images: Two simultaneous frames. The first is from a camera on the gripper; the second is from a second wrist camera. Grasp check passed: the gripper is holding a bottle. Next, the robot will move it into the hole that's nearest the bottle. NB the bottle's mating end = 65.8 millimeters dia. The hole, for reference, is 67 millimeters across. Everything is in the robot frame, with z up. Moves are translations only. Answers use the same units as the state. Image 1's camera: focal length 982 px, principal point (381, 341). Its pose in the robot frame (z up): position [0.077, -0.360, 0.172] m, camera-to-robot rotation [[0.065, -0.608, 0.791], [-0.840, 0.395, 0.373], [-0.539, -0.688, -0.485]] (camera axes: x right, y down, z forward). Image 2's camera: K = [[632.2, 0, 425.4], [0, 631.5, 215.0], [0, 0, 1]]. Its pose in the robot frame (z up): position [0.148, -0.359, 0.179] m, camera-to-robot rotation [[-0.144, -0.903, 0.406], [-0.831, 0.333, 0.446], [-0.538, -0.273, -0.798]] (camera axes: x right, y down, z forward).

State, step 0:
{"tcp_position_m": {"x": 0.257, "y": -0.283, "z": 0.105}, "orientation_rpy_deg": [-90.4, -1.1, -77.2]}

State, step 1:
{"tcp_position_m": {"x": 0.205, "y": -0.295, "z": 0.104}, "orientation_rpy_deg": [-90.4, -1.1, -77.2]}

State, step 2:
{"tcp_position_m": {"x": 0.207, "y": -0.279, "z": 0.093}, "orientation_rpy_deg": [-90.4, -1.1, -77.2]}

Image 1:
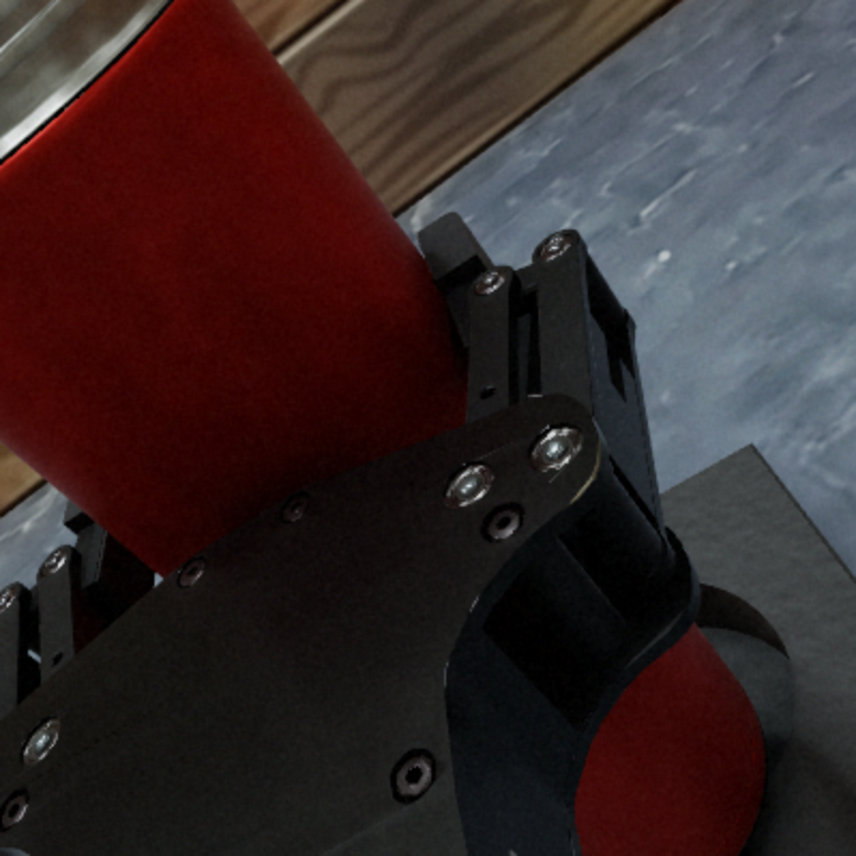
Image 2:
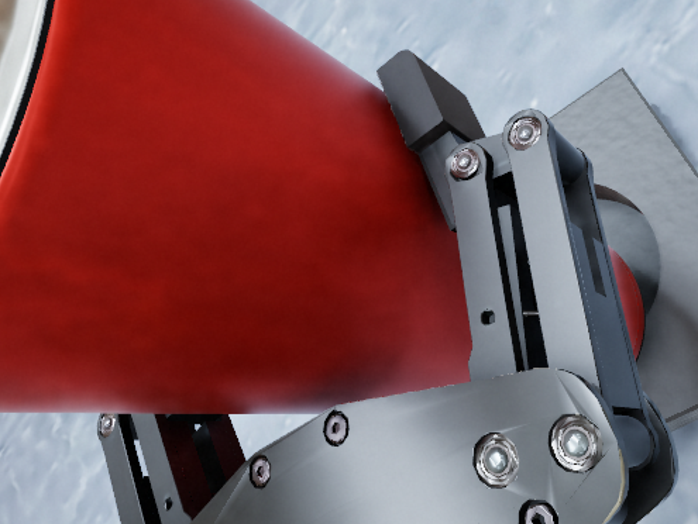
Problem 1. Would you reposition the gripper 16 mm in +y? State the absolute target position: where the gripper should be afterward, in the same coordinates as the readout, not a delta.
{"x": 0.207, "y": -0.263, "z": 0.093}
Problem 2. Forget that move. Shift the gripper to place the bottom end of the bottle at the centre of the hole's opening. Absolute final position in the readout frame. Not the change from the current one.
{"x": 0.224, "y": -0.287, "z": 0.090}
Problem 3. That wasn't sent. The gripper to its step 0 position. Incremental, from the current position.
{"x": 0.050, "y": -0.004, "z": 0.012}
